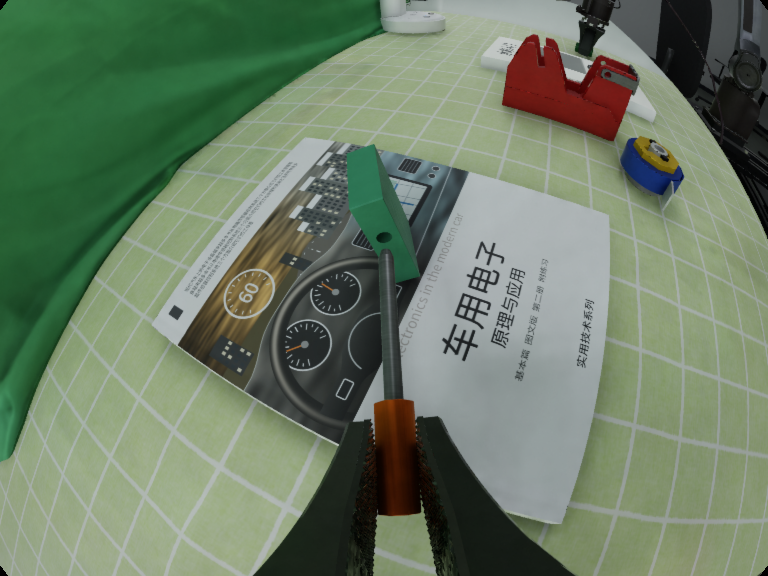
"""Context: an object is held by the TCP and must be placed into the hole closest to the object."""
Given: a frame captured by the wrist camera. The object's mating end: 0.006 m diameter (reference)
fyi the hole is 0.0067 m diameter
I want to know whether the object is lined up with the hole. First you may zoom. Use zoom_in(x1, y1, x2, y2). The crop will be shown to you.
zoom_in(320, 190, 440, 310)
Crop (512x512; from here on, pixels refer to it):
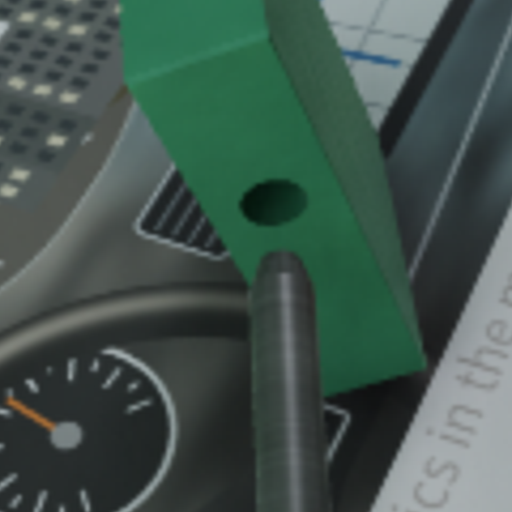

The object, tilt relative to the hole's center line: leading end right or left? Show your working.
Leading end at (280, 263)
20 mm back along its center line: (290, 444)
If it were straight, that would be at (306, 445)
The difference has a component of 15.0 px left
At about 11.82 px/mm, that's 15.0 / 11.82 = 1.3 mm
Its rear end leans asin(1.3 / 20) = 4° that way, so its leading end points right
=> Right

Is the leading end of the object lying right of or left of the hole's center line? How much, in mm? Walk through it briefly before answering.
Leading end at (280, 263), hole at (274, 203)
Gap along the axis ≈ 9.1 mm
Pushed straight in, it lands at (270, 192)
Its miss has a component of 2.2 px left
Scale that way ≈ 10.28 px/mm
Offset = 2.2 / 10.28 = 0.2 mm
=> Left, 0.2 mm

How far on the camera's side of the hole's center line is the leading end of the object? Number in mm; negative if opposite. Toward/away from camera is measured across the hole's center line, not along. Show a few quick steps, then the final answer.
Leading end at (280, 263), hole at (274, 203)
Gap along the axis ≈ 9.1 mm
Pushed straight in, it lands at (270, 192)
Its miss has a component of 11.5 px toward the camera
Scale that way ≈ 6.83 px/mm
Offset = 11.5 / 6.83 = 1.7 mm
=> 1.7

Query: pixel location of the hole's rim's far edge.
(277, 225)

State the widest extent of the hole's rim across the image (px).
69 px

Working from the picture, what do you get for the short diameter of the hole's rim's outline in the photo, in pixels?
45 px

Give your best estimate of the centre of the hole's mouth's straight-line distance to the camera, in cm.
13.7 cm

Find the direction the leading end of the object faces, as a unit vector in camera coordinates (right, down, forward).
[-0.04, -0.83, 0.56]
